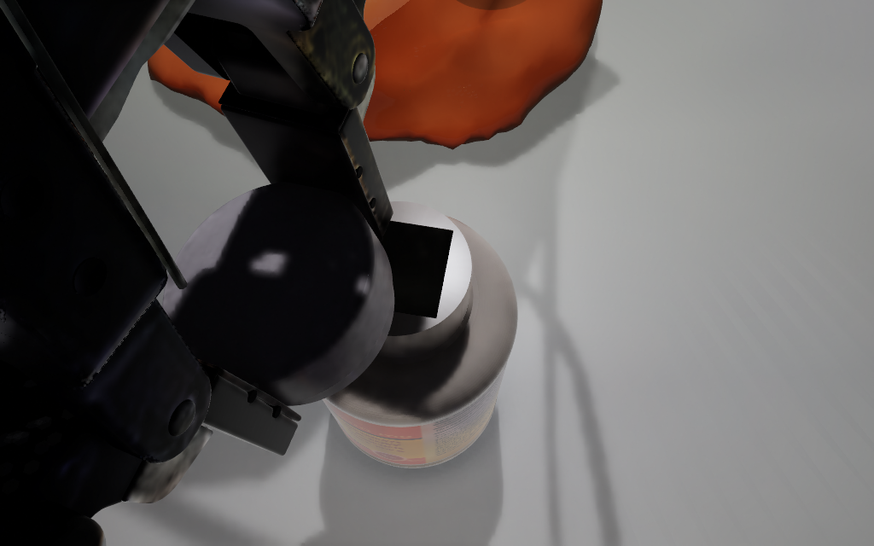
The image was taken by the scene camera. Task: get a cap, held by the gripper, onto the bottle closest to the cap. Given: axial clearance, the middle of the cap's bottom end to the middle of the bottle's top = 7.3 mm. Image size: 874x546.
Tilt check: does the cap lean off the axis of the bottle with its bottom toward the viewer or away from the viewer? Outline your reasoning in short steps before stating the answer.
Bottom at (304, 313)
10 mm back along its center line: (281, 291)
If it were straight, that would be at (293, 292)
The difference has a component of 6.0 px away from the viewer
At about 4.98 px/mm, that's 6.0 / 4.98 = 1.2 mm
Its tail end leans asin(1.2 / 10) = 7° that way, so its bottom points toward the viewer
Answer: toward
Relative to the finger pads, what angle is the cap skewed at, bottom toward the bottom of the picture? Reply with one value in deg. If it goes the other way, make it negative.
2
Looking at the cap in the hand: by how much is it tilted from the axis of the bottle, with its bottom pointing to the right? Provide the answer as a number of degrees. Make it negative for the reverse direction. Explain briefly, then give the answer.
Bottom at (304, 313)
10 mm back along its center line: (281, 291)
If it were straight, that would be at (293, 292)
The difference has a component of 11.9 px to the left
At about 5.7 px/mm, that's 11.9 / 5.7 = 2.1 mm
Its tail end leans asin(2.1 / 10) = 12° that way, so its bottom points to the right
Answer: 12
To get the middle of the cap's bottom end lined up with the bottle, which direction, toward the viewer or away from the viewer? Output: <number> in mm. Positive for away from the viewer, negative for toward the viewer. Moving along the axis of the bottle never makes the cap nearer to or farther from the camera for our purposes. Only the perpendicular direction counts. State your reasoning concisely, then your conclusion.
Bottom at (304, 313), bottle at (396, 265)
Gap along the axis ≈ 7.3 mm
Pushed straight on, it lands at (311, 327)
Its miss has a component of 34.3 px toward the viewer
Scale that way ≈ 4.37 px/mm
Offset = 34.3 / 4.37 = 7.8 mm
Answer: 7.8
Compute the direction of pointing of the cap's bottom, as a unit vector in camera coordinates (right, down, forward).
[0.24, 0.46, 0.85]
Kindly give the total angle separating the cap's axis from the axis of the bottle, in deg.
14°
